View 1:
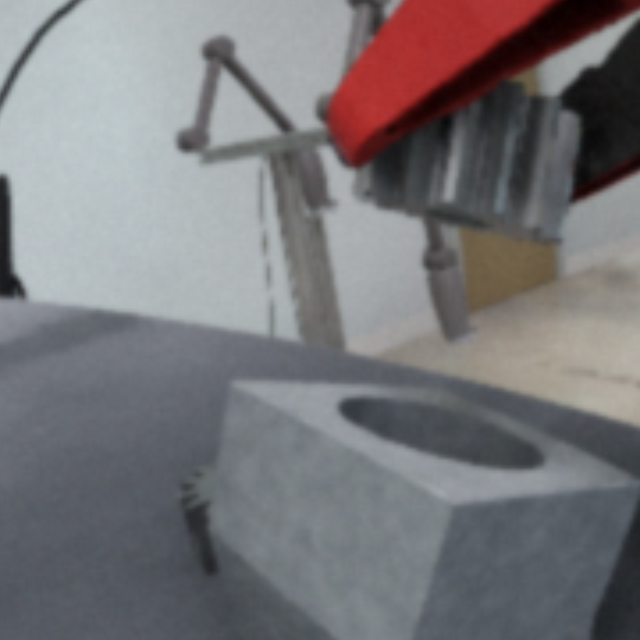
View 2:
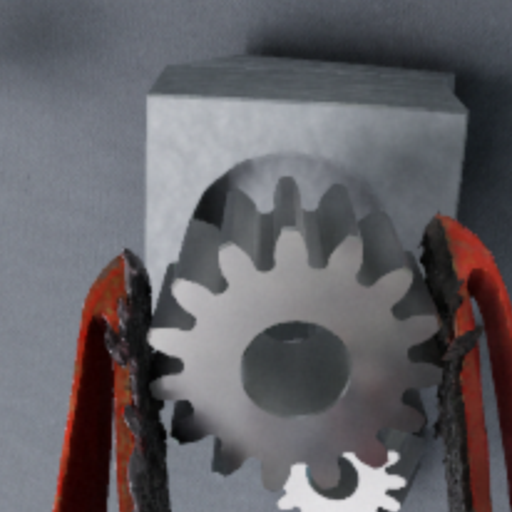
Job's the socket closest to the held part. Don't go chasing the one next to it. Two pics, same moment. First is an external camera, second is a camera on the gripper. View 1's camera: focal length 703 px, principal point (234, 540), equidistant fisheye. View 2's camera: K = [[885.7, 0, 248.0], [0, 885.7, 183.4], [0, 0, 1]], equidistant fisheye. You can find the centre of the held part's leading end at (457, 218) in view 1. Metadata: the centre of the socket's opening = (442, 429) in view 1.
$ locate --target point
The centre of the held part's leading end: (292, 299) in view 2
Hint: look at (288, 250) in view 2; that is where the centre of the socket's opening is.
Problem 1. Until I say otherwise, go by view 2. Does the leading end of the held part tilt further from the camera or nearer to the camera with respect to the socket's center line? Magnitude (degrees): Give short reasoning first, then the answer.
If it were straight, the held part would be seen about 25° from end-on
It's seen about 24° from end-on
Its rear end leans 25 - 24 = 1° nearer to the camera, so its leading end points further from the camera
Answer: 1° further
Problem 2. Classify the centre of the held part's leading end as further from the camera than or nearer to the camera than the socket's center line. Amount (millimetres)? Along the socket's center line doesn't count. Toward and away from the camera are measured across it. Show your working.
View 2: leading end at (292, 299), socket at (288, 250)
View 1: leading end at (457, 218), socket at (442, 429)
Let g be the gap along the axis, d the offset away from view 2's camera, and s the offset to the right in view 2
s ≈ 0.6 mm
In view 2 it looks 8.1 mm out along the axis: 0.38 g + 0.93 d = 8.1
In view 1 it looks 41.8 mm out along the axis: 0.98 g - 0.12 d + 0.18 s = 41.8
Solving: g = 41.5 mm, d = -8.3 mm
Answer: 8.3 mm nearer
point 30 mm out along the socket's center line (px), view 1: (476, 282)
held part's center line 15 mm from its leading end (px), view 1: (469, 147)
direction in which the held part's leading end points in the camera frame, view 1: [-0.15, 0.90, 0.40]
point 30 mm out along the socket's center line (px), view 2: (289, 312)
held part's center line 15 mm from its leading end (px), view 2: (294, 340)
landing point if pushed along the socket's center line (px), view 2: (290, 214)
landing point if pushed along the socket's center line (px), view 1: (414, 416)
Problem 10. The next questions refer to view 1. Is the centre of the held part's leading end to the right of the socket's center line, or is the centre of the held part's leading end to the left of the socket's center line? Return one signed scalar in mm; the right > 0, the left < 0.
-6.2
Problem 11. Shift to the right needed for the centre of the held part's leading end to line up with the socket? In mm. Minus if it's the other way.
6.2
